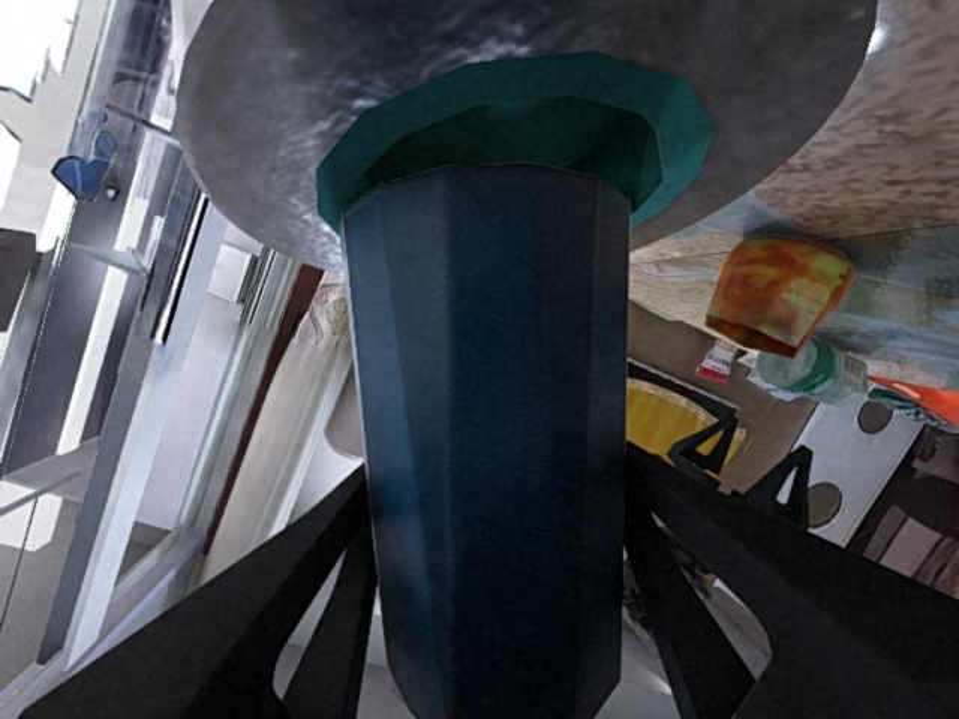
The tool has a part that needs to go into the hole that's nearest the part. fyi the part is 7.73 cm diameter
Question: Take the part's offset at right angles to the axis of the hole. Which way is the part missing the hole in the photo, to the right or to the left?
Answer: It's missing it to the left.

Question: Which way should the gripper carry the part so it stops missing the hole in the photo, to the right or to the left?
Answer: It should carry it to the right.

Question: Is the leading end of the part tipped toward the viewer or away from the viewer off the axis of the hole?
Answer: toward

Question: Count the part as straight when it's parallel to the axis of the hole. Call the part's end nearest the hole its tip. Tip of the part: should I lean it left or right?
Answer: Left.

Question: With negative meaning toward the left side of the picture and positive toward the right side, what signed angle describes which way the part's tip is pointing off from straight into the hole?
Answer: +4°

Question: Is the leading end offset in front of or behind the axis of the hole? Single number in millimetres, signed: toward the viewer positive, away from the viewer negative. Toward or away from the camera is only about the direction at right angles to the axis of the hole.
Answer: -4.6

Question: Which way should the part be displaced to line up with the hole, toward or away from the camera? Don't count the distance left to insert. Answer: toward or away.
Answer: toward
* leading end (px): (484, 235)
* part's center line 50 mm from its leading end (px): (491, 410)
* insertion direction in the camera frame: [-0.11, -0.99, 0.08]
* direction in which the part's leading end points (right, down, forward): [-0.04, -1.00, 0.03]
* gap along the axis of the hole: 3.8 mm
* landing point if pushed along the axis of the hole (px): (482, 222)
